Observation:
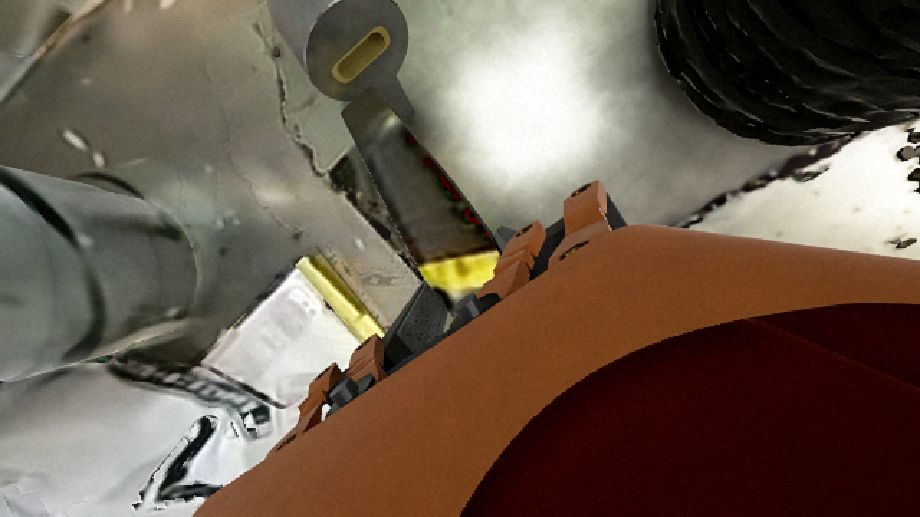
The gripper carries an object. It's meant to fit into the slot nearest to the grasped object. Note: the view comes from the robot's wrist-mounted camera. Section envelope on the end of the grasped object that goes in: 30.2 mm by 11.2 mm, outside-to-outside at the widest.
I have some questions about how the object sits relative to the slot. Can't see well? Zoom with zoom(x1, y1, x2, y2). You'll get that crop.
zoom(270, 0, 550, 280)
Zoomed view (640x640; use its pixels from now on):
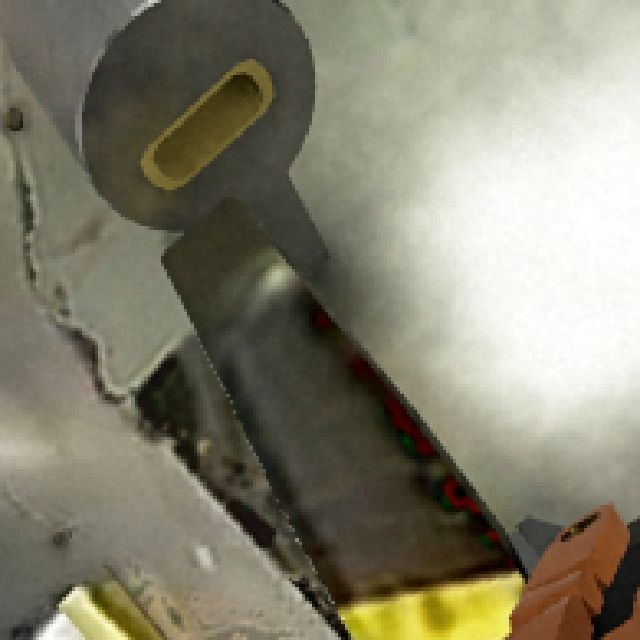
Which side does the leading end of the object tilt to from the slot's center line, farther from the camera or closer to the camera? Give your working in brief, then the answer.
Leading end at (204,236)
50 mm back along its center line: (299,383)
If it were straight, that would be at (306,388)
The difference has a component of 8.1 px closer to the camera
At about 1.63 px/mm, that's 8.1 / 1.63 = 5.0 mm
Its back end leans asin(5.0 / 50) = 6° that way, so its leading end points farther from the camera
=> farther
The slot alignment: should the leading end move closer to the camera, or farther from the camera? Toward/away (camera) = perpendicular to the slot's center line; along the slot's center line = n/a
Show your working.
Leading end at (204,236), slot at (208,129)
Gap along the axis ≈ 12.0 mm
Pushed straight in, it lands at (180,200)
Its miss has a component of 40.4 px farther from the camera
Scale that way ≈ 3.17 px/mm
Offset = 40.4 / 3.17 = 12.7 mm
=> closer
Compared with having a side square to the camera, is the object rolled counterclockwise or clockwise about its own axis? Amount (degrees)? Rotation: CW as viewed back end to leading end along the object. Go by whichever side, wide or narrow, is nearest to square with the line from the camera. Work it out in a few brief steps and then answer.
Across its leading end, its midline runs from (166,269) to (244,202)
Square to the camera, that would run from (161,264) to (248,208)
So it's rolled about 10° counterclockwise
=> counterclockwise, 10°
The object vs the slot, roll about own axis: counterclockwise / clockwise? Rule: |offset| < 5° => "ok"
ok
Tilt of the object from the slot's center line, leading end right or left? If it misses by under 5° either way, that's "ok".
ok
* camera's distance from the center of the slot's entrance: 19.8 cm
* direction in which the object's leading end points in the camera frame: [-0.54, -0.83, 0.13]
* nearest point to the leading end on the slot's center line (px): (234,168)
